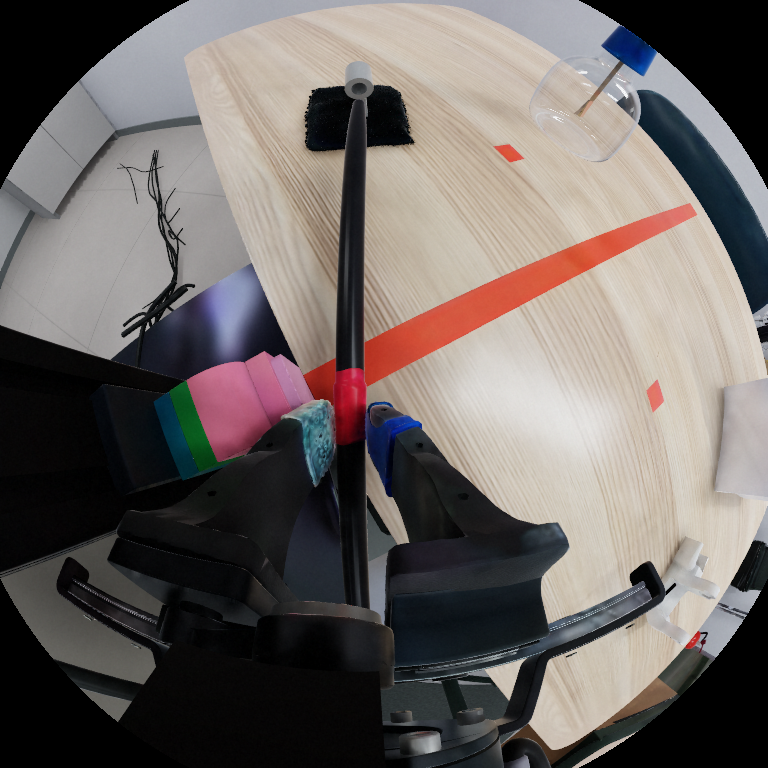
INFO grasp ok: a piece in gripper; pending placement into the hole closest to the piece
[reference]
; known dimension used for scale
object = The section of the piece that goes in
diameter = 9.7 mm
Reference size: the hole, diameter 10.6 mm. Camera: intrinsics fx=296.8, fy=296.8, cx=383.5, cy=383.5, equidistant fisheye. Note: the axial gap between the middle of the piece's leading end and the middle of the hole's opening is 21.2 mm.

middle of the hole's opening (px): (359, 88)
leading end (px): (359, 101)
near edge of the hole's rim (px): (358, 82)
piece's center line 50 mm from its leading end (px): (355, 147)
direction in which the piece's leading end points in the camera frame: [-0.01, -1.00, 0.04]
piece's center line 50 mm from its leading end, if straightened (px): (361, 143)
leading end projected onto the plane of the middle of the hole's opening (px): (358, 88)
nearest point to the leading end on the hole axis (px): (359, 101)
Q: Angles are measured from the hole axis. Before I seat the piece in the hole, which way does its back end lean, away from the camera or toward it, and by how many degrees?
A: Away from the camera, by 4 degrees.
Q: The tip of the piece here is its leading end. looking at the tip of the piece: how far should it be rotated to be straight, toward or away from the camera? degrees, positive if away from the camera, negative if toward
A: +4°
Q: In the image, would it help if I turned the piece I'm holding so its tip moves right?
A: No
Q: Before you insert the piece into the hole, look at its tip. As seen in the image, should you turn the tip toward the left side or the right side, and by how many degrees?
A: The left side, 4 degrees
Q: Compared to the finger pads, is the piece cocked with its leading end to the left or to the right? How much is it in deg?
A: 0°
